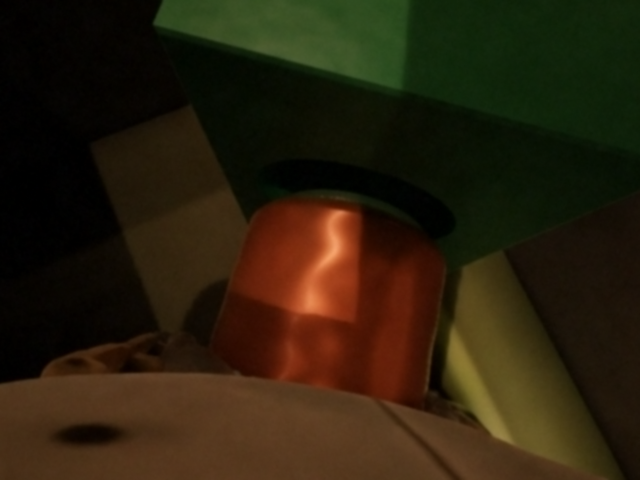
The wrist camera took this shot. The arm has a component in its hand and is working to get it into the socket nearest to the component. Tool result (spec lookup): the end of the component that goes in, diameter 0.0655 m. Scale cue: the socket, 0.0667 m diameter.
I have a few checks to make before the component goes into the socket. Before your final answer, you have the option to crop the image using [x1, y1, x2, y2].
[170, 100, 550, 480]
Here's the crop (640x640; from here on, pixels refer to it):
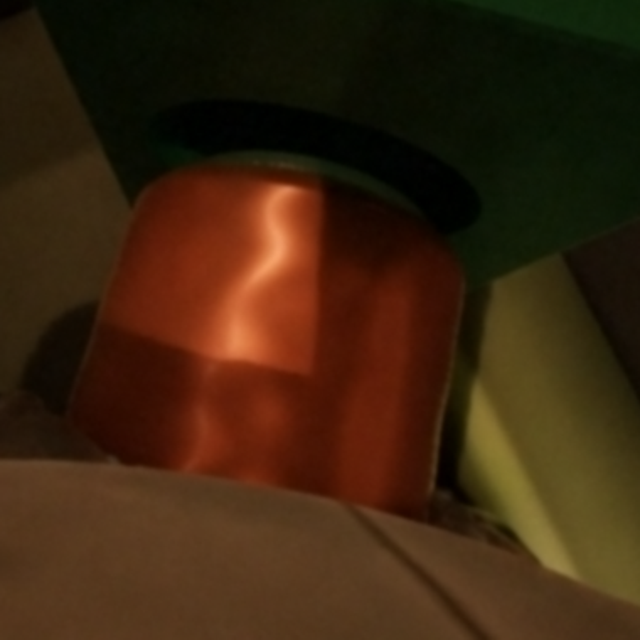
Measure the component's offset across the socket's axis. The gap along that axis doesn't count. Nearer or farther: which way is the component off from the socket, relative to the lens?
Farther
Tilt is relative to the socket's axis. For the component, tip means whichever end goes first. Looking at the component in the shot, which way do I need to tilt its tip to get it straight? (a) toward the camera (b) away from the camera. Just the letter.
a
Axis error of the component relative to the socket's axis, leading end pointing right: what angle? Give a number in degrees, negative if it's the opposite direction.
-1
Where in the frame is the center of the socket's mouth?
[308, 181]
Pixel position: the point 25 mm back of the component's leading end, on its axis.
[276, 325]
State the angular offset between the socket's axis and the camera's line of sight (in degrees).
71
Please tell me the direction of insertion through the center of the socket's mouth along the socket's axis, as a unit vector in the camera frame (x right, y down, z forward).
[0.26, -0.94, 0.23]
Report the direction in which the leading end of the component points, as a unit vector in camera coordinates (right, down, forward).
[0.25, -0.92, 0.31]
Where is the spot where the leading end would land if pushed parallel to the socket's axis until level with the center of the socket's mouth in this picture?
[310, 187]
